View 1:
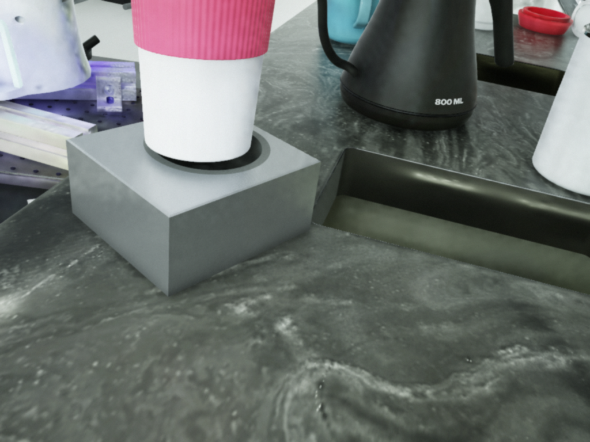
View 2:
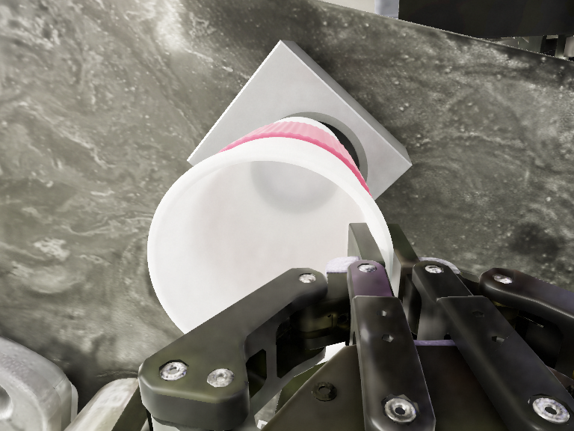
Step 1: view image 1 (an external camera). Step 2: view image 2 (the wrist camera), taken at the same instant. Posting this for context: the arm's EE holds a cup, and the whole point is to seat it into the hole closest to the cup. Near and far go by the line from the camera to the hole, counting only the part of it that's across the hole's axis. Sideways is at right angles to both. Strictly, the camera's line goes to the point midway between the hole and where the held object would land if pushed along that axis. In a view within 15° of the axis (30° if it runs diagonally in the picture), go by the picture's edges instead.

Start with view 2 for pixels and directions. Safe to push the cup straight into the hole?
No. Tilt the cup's back end 4 degrees left and 3 degrees farther from the camera, pivoting on its leading end. Move the cup 9.4 mm right and 1.0 mm farther from the camera. Then slide it straight in.

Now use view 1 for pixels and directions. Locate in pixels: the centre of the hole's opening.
(208, 144)

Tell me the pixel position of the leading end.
(198, 142)

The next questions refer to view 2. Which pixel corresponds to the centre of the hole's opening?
(308, 170)

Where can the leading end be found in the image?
(297, 165)

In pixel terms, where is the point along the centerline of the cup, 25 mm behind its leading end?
(294, 174)

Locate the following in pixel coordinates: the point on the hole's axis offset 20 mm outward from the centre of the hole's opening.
(305, 178)

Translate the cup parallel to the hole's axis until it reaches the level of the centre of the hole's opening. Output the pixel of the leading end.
(298, 163)

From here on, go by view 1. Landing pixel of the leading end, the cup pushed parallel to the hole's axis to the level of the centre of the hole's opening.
(198, 148)

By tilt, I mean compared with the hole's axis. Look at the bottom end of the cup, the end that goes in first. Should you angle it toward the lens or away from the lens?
away

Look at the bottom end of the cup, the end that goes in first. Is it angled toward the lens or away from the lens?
toward
